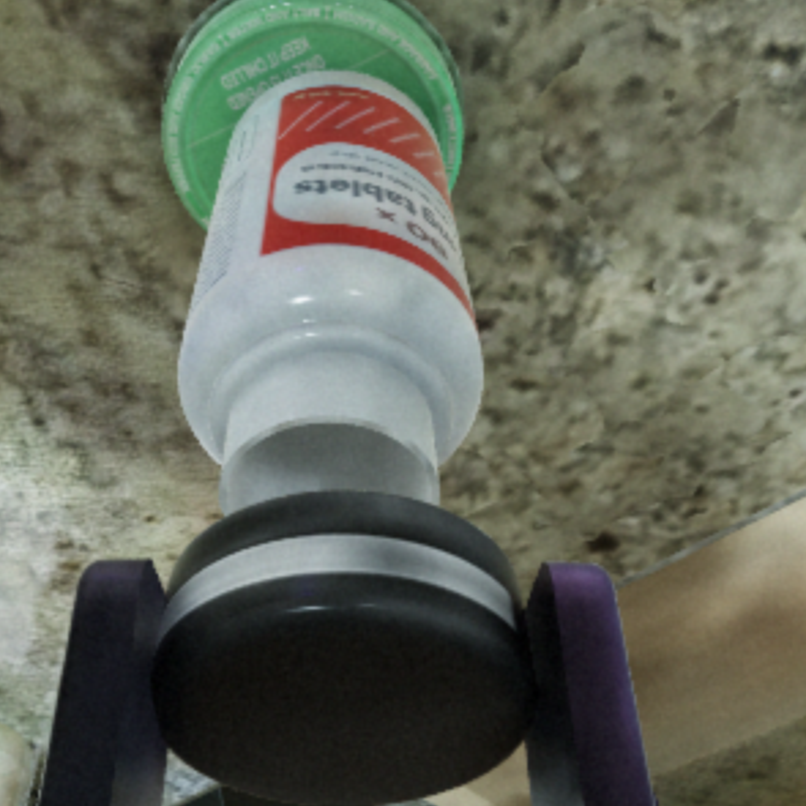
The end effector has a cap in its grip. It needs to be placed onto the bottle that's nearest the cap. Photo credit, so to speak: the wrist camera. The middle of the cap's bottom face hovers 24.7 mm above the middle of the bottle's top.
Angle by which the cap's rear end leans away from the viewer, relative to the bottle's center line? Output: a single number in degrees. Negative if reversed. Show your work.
If it were straight, the cap would be seen about 54° from end-on
It's seen about 56° from end-on
Its rear end leans 56 - 54 = 2° away from the viewer, so its leading end points toward the viewer
=> 2
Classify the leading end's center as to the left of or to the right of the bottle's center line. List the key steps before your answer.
Leading end at [344, 602], bottle at [329, 498]
Gap along the axis ≈ 24.7 mm
Pushed straight on, it lands at [343, 448]
Its miss has a component of 13.4 px to the right
Scale that way ≈ 7.15 px/mm
Offset = 13.4 / 7.15 = 1.9 mm
=> Right
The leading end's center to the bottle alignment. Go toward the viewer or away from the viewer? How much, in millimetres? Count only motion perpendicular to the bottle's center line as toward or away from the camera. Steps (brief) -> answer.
Leading end at [344, 602], bottle at [329, 498]
Gap along the axis ≈ 24.7 mm
Pushed straight on, it lands at [343, 448]
Its miss has a component of 49.7 px toward the viewer
Scale that way ≈ 5.04 px/mm
Offset = 49.7 / 5.04 = 9.9 mm
=> 9.9 mm away
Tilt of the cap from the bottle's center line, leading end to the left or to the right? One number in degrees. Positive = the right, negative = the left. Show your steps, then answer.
Leading end at [344, 602]
10 mm back along its center line: [342, 685]
If it were straight, that would be at [344, 683]
The difference has a component of 1.6 px to the left
At about 9.49 px/mm, that's 1.6 / 9.49 = 0.2 mm
Its rear end leans asin(0.2 / 10) = 1° that way, so its leading end points to the right
=> 1
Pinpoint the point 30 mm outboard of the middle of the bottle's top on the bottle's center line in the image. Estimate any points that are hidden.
[327, 694]
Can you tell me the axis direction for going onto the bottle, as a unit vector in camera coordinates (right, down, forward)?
[-0.02, -0.58, 0.82]
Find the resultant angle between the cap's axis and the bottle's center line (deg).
3
